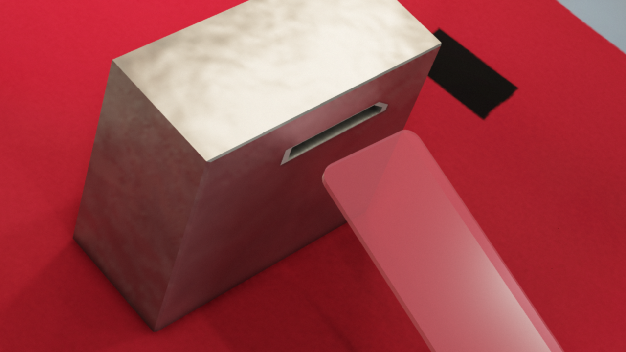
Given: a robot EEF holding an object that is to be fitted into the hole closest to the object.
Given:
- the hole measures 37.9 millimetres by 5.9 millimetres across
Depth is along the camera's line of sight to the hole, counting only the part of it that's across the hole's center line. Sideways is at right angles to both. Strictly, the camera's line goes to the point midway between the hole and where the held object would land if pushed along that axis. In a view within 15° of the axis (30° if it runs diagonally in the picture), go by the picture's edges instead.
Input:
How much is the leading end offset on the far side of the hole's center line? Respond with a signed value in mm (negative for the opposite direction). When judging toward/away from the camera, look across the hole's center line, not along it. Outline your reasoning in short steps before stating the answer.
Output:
Leading end at [365, 148], hole at [337, 129]
Gap along the axis ≈ 7.2 mm
Pushed straight in, it lands at [349, 132]
Its miss has a component of 10.7 px away from the camera
Scale that way ≈ 1.24 px/mm
Offset = 10.7 / 1.24 = 8.6 mm
=> 8.6
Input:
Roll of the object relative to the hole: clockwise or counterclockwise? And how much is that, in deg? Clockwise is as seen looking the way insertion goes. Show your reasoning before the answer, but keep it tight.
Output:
Across its leading end, its midline runs from [321, 169] to [409, 128]
Matched to the hole, that would run from [323, 165] to [406, 132]
So it's rolled about 9° counterclockwise
=> Counterclockwise, 9°
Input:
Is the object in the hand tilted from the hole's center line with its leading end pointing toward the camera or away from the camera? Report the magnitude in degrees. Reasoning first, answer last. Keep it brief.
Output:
If it were straight, the object would be seen about 70° from end-on
It's seen about 74° from end-on
Its back end leans 74 - 70 = 4° away from the camera, so its leading end points toward the camera
=> Toward, 4°
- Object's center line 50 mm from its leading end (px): [459, 290]
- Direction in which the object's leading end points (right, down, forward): [-0.52, -0.81, 0.28]
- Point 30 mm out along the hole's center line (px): [407, 200]
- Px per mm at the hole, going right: 3.5
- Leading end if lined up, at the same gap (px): [353, 146]
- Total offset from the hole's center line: 8.9 mm
